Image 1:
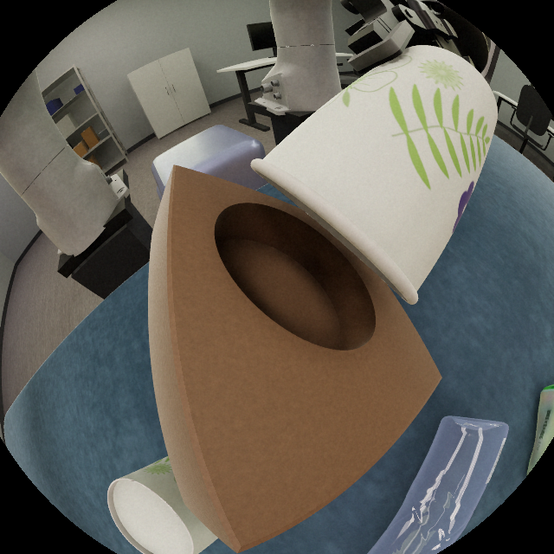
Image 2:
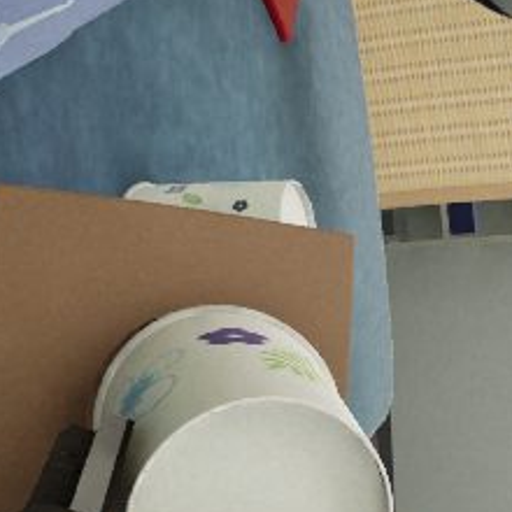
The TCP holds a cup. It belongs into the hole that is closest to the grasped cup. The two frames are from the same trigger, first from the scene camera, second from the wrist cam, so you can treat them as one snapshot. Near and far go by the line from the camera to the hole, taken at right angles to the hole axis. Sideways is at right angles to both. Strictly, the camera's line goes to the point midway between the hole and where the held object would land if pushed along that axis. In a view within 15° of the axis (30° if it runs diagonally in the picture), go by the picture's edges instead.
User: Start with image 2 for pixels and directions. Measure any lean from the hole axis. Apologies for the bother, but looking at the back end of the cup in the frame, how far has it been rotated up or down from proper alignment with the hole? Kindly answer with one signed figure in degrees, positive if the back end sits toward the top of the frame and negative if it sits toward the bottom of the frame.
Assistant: -12.7°
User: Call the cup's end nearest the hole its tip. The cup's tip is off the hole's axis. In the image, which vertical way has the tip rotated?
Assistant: Up
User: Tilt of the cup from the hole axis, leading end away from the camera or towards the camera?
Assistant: Away
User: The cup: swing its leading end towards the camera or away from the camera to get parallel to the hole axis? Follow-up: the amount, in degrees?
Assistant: 11.6 degrees towards
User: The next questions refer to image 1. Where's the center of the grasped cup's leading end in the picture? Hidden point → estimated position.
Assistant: [333, 235]
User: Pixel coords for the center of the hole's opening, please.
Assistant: [308, 262]
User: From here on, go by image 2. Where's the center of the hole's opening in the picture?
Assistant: [203, 425]
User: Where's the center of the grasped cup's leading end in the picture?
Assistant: [218, 427]
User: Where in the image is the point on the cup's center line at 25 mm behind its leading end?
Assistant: [227, 449]
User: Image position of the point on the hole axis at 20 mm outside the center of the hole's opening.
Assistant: [224, 428]
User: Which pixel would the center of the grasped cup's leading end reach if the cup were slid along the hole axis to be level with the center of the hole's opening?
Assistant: [202, 425]
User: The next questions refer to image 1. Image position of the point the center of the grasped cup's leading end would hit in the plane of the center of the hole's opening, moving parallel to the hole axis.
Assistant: [308, 263]
